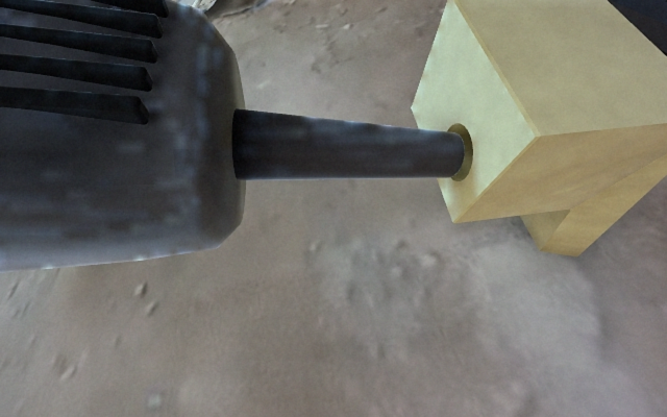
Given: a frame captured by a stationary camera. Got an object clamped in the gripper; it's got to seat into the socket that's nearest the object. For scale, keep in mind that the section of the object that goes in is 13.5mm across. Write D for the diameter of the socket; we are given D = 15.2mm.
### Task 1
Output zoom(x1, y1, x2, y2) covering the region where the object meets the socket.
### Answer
zoom(310, 50, 520, 260)
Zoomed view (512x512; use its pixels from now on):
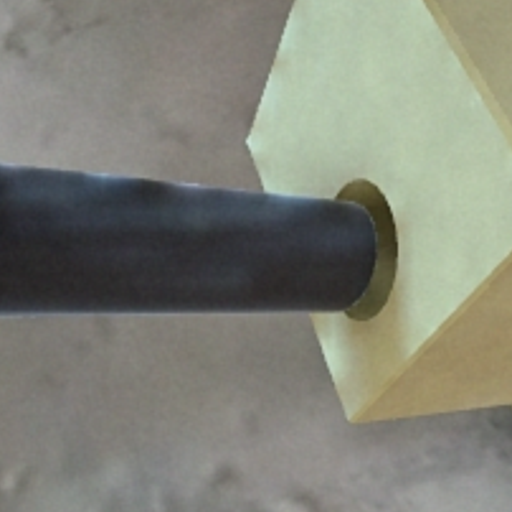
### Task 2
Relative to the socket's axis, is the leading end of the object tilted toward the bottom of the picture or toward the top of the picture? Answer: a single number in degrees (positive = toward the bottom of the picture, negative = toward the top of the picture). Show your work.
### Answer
Leading end at (346, 258)
20 mm back along its center line: (171, 249)
If it were straight, that would be at (166, 277)
The difference has a component of 26.5 px toward the top of the picture
At about 9.73 px/mm, that's 26.5 / 9.73 = 2.7 mm
Its tail end leans asin(2.7 / 20) = 8° that way, so its leading end points toward the bottom of the picture
=> 8
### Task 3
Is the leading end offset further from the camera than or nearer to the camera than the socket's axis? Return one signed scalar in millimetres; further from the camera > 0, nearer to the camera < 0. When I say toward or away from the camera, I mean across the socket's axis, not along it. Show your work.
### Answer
Leading end at (346, 258), socket at (357, 251)
Gap along the axis ≈ 1.5 mm
Pushed straight in, it lands at (359, 256)
Its miss has a component of 2.6 px nearer to the camera
Scale that way ≈ 4.88 px/mm
Offset = 2.6 / 4.88 = 0.5 mm
=> -0.5
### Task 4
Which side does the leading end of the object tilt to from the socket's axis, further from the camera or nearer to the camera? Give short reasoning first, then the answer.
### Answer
If it were straight, the object would be seen about 62° from end-on
It's seen about 57° from end-on
Its tail end leans 62 - 57 = 5° nearer to the camera, so its leading end points further from the camera
=> further
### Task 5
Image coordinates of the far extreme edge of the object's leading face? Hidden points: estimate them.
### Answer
(316, 260)
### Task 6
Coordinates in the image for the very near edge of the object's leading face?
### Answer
(382, 255)
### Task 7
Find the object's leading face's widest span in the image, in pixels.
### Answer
113
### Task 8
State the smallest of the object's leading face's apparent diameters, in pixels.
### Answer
64
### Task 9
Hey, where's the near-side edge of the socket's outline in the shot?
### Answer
(398, 246)
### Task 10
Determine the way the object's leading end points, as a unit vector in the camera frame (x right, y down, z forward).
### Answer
[0.98, 0.01, 0.18]
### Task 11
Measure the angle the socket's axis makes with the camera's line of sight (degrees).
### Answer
61
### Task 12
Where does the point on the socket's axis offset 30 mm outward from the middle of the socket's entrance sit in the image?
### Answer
(86, 279)
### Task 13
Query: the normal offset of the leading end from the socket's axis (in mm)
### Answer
0.8
